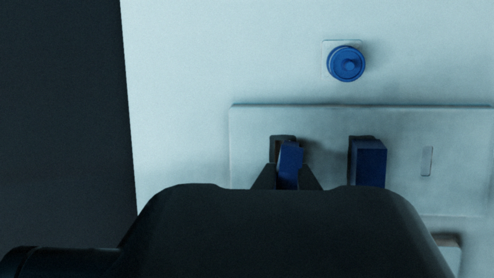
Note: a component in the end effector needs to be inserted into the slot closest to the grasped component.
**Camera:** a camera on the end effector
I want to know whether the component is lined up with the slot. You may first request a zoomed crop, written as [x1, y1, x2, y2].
[250, 110, 350, 210]
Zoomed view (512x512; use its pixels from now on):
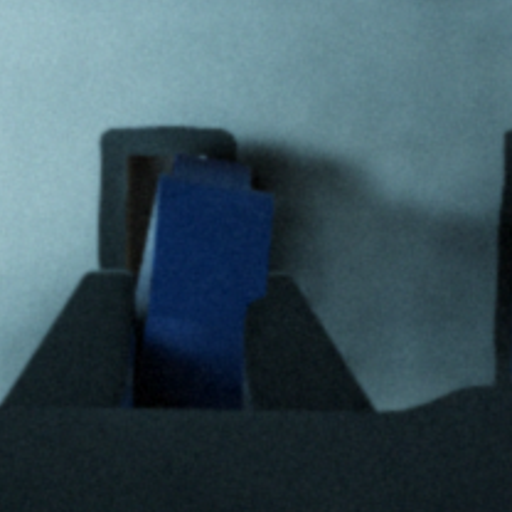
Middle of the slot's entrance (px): (166, 258)
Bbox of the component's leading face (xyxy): [137, 152, 250, 352]
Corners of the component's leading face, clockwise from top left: (175, 152), (250, 165), (209, 352), (137, 339)
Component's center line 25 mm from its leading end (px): (193, 376)
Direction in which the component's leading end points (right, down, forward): [0.09, -0.34, 0.94]
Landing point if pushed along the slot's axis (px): (193, 249)
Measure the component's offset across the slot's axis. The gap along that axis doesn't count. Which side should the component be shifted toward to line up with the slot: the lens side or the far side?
the far side
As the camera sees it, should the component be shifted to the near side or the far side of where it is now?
the far side
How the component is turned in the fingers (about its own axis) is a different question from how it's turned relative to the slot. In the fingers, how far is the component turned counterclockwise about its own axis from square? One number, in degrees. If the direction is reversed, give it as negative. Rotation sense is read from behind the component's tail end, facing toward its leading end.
-11.0
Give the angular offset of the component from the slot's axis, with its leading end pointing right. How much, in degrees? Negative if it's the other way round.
-1.4
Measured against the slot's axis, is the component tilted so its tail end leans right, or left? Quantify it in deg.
Right, 1.4°
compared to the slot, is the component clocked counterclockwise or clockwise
clockwise
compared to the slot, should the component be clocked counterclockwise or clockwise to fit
counterclockwise
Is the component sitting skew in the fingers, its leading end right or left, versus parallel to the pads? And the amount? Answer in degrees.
Left, 0.3°
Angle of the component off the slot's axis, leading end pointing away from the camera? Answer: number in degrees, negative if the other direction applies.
-5.5
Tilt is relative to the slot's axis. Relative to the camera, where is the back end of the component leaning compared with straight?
Away from the camera
